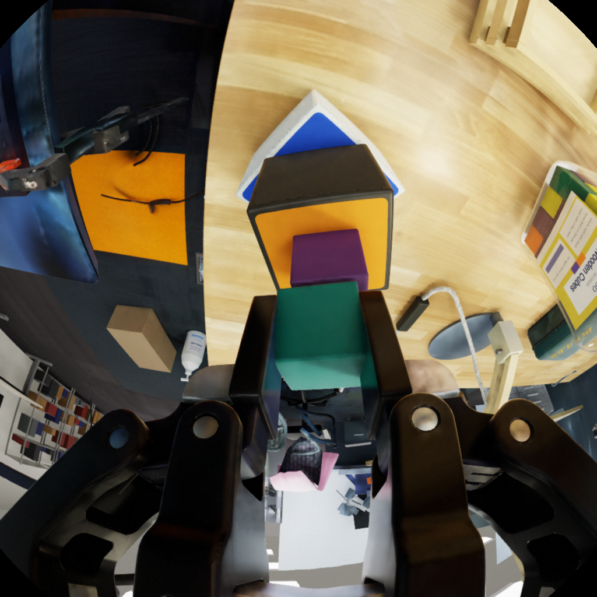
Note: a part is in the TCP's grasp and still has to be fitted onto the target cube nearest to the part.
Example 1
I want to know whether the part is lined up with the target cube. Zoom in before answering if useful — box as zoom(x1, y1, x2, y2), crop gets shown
zoom(210, 210, 390, 390)
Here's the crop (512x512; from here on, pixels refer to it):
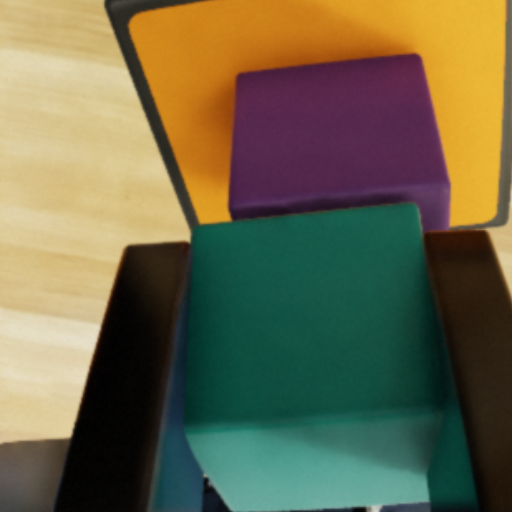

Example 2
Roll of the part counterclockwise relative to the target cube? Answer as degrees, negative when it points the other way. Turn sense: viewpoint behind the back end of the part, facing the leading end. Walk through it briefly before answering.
Across its leading end, its midline runs from [215, 286] to [420, 267]
Matched to the target cube, that would run from [215, 285] to [420, 268]
So it's rolled about 1° counterclockwise
=> 1

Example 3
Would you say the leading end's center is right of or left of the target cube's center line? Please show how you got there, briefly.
Leading end at [317, 277], target cube at [347, 266]
Gap along the axis ≈ 1.3 mm
Pushed straight on, it lands at [316, 268]
Its miss has a component of 30.8 px left
Scale that way ≈ 8.18 px/mm
Offset = 30.8 / 8.18 = 3.8 mm
=> left

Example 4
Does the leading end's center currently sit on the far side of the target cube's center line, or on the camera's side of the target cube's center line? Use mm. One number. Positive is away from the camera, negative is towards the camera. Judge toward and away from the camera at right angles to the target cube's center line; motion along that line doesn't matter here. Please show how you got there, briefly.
Leading end at [317, 277], target cube at [347, 266]
Gap along the axis ≈ 1.3 mm
Pushed straight on, it lands at [316, 268]
Its miss has a component of 0.5 px away from the camera
Scale that way ≈ 5.04 px/mm
Offset = 0.5 / 5.04 = 0.1 mm
=> 0.1

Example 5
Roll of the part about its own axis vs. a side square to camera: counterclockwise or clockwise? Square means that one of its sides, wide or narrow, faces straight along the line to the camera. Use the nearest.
counterclockwise

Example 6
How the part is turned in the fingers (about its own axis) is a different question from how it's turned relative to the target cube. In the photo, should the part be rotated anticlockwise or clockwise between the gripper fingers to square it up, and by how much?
It should be rotated 6° clockwise between the fingers.

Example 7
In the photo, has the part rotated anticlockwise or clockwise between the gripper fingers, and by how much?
It has rotated 6° anticlockwise between the fingers.

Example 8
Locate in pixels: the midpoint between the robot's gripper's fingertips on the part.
[308, 309]

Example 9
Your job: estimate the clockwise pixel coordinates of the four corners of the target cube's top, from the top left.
[224, 207], [453, 184], [447, 315], [261, 331]

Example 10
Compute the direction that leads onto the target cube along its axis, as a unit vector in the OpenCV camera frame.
[0.02, -0.77, 0.63]

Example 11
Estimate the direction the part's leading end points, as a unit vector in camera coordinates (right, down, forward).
[0.03, -0.79, 0.61]

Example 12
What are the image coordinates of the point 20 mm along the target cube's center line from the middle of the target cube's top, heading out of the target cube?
[356, 413]

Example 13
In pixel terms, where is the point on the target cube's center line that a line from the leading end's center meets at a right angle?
[348, 274]

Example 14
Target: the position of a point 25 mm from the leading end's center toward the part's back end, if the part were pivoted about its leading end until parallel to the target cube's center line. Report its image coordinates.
[323, 469]
